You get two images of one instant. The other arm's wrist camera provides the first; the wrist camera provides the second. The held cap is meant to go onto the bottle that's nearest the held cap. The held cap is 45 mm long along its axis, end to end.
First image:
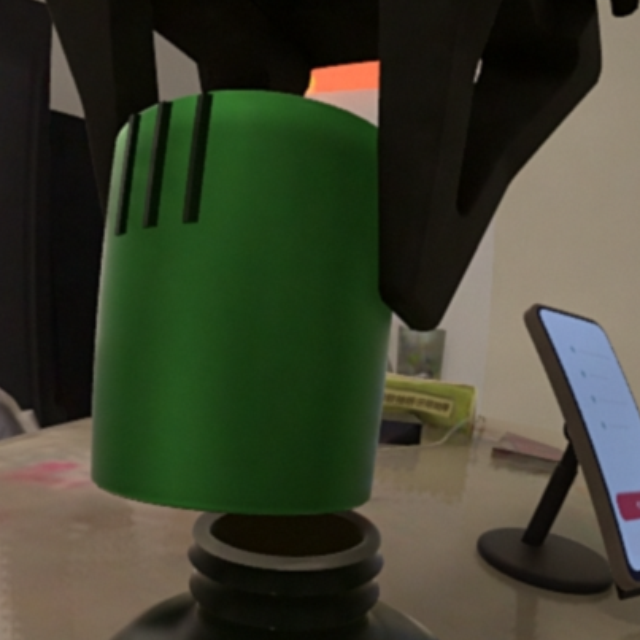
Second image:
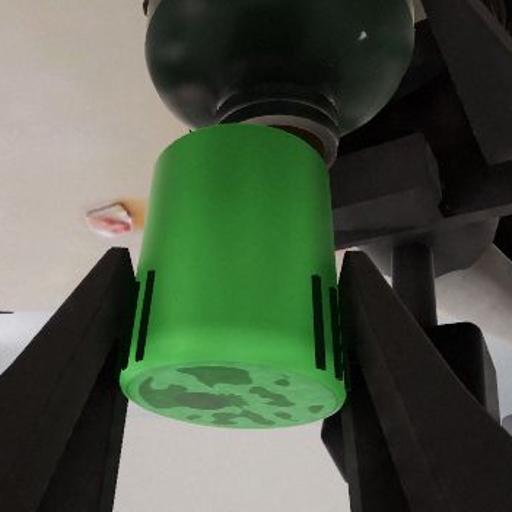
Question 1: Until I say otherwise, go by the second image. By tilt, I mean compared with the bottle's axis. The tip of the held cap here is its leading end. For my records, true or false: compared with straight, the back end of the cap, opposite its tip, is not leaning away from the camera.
True
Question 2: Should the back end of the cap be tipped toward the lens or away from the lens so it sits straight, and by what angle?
Away from the lens, 7°
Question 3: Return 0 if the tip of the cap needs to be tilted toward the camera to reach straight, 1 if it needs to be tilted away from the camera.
0
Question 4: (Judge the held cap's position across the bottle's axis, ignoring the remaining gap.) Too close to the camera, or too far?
Too far.
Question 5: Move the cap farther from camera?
No
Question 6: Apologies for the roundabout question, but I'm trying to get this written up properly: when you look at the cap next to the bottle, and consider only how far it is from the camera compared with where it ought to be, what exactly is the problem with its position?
It's too far from the camera
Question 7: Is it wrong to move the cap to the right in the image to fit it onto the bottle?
No
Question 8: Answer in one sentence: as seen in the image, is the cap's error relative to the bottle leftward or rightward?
Its error is leftward.
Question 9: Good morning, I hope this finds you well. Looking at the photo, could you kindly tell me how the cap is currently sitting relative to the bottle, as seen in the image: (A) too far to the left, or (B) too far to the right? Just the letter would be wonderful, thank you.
A
